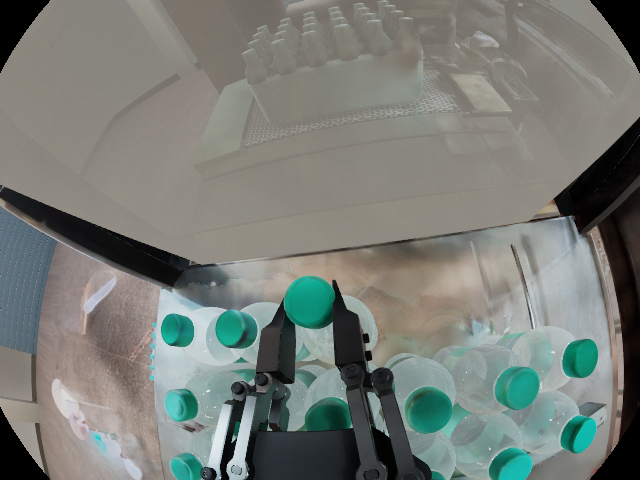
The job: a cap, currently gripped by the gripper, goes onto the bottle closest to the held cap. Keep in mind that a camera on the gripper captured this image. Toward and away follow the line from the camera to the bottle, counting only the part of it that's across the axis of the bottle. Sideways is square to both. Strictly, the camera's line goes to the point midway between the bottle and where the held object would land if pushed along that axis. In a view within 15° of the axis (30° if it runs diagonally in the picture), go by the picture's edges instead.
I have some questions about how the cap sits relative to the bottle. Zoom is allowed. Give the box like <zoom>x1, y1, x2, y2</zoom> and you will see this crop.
<zoom>270, 240, 380, 350</zoom>
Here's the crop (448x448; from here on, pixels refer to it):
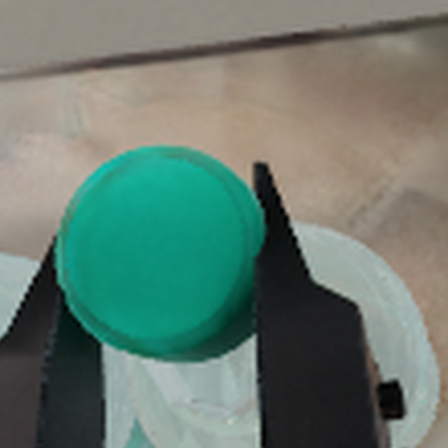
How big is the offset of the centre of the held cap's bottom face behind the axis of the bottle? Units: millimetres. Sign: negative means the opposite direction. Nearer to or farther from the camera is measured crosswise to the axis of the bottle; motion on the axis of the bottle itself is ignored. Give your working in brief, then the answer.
Leading end at (186, 265), bottle at (212, 341)
Gap along the axis ≈ 15.5 mm
Pushed straight on, it lands at (209, 279)
Its miss has a component of 30.2 px away from the viewer
Scale that way ≈ 5.77 px/mm
Offset = 30.2 / 5.77 = 5.2 mm
Final answer: 5.2
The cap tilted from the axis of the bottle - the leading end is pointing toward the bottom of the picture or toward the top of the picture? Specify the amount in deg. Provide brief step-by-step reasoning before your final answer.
Leading end at (186, 265)
10 mm back along its center line: (168, 255)
If it were straight, that would be at (168, 254)
The difference has a component of 1.0 px toward the bottom of the picture
At about 6.85 px/mm, that's 1.0 / 6.85 = 0.1 mm
Its rear end leans asin(0.1 / 10) = 1° that way, so its leading end points toward the top of the picture
Final answer: up, 1°
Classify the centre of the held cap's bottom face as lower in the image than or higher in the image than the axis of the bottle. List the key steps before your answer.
Leading end at (186, 265), bottle at (212, 341)
Gap along the axis ≈ 15.5 mm
Pushed straight on, it lands at (209, 279)
Its miss has a component of 54.9 px toward the top of the picture
Scale that way ≈ 5.93 px/mm
Offset = 54.9 / 5.93 = 9.3 mm
Final answer: higher
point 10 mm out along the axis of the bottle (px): (197, 336)
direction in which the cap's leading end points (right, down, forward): [0.24, 0.39, 0.89]
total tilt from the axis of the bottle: 1°
